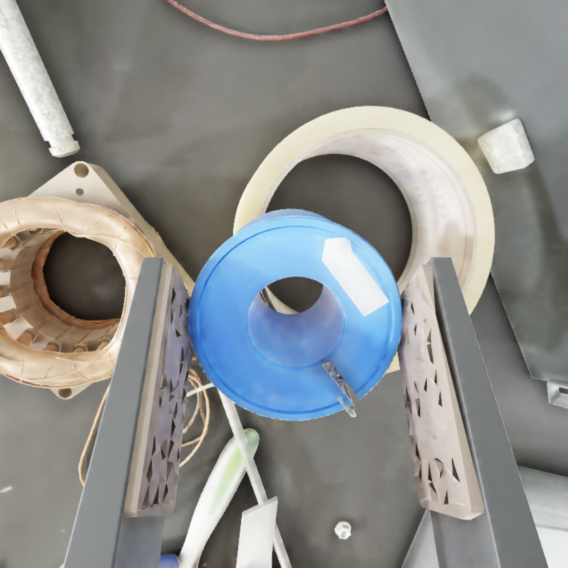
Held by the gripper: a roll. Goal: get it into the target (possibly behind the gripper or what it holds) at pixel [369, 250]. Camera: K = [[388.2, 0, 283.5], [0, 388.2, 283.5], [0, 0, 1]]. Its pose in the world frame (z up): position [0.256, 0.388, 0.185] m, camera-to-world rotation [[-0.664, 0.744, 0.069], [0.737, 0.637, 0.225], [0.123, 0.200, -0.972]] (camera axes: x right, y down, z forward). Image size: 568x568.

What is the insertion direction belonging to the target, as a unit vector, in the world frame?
[0.00, 0.00, -1.00]
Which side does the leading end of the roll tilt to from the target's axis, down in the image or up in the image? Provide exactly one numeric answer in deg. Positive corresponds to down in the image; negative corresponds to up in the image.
-1
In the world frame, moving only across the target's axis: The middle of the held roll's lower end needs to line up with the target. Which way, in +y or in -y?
+y
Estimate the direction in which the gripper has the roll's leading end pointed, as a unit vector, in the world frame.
[-0.09, 0.07, -0.99]
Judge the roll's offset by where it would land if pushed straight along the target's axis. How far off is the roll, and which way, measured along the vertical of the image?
9.9 mm toward the bottom
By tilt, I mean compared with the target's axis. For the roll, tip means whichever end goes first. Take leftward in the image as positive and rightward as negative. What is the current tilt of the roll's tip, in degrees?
-6°
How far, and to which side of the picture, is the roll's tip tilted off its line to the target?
6° to the right
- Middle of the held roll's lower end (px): (290, 282)
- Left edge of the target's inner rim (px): (258, 252)
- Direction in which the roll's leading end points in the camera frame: [-0.01, -0.22, 0.97]
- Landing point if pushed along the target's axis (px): (288, 279)
